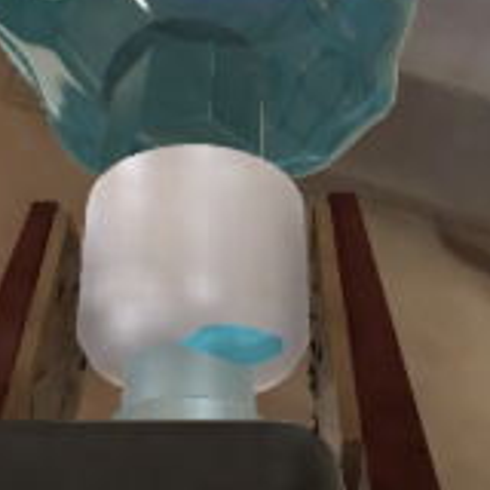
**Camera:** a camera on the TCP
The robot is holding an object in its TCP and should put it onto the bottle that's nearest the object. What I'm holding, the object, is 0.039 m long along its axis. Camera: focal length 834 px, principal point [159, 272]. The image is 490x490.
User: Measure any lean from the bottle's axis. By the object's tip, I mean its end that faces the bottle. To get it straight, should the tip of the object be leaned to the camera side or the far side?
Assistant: Lean it 13.1° to the far side.

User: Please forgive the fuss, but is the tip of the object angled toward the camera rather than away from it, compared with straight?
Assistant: Yes

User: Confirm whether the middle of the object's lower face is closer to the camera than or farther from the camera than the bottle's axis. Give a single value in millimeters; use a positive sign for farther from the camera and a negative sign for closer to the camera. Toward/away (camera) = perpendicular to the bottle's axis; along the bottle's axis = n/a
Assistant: -0.2

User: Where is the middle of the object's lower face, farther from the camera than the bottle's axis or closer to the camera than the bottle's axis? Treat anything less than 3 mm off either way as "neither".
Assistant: neither

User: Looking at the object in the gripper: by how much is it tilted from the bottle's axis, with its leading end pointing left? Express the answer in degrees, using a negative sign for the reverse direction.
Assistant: 2.8

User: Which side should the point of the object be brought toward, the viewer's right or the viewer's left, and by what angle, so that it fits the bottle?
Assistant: The viewer's right, 2.8°

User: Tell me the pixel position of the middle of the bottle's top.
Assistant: [182, 182]

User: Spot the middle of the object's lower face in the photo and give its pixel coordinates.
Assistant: [194, 215]

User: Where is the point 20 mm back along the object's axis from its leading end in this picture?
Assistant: [192, 339]

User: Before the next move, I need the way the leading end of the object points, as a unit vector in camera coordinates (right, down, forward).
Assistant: [0.04, -0.85, 0.53]

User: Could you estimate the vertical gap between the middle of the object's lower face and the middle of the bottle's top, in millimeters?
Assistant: 7.5

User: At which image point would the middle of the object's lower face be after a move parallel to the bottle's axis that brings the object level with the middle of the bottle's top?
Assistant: [197, 182]

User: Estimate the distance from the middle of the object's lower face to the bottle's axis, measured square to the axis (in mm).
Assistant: 2.1
